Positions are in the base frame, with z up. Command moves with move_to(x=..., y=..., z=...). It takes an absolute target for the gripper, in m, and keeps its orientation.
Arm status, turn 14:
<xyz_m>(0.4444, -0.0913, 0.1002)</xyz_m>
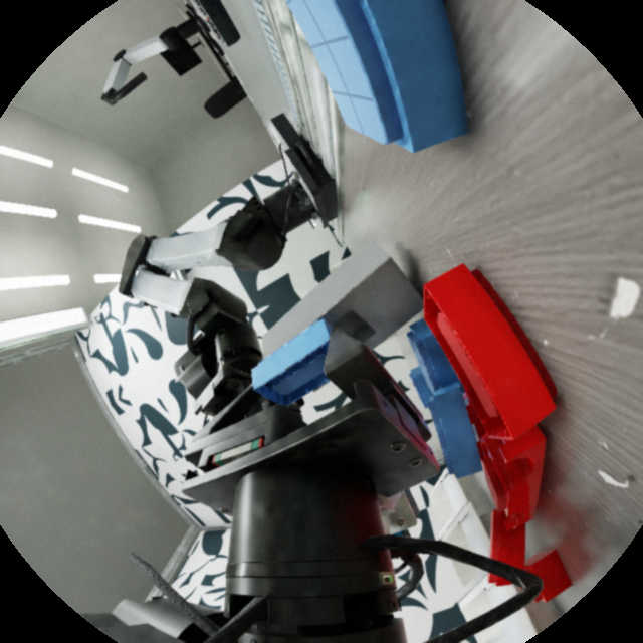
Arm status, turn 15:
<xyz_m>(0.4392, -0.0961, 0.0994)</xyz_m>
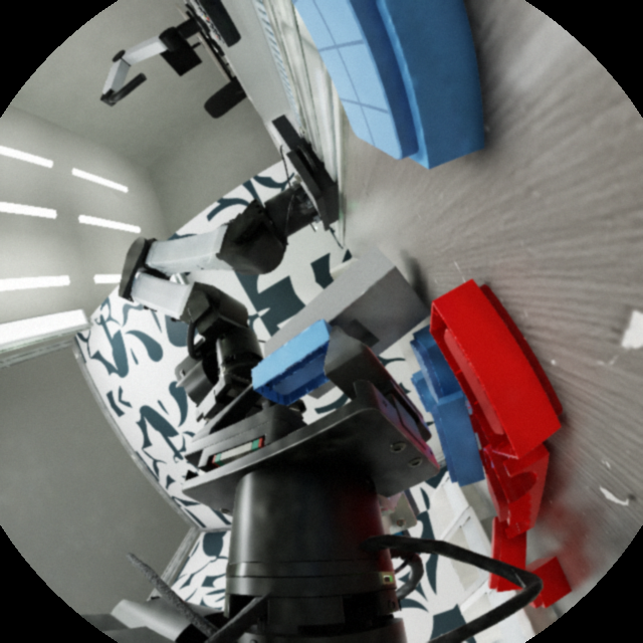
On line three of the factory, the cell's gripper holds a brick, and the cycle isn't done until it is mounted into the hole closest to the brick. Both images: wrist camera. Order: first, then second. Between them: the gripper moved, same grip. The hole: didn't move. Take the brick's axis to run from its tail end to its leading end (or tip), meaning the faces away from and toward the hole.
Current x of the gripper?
0.4392 m

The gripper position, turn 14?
(0.4444, -0.0913, 0.1002)
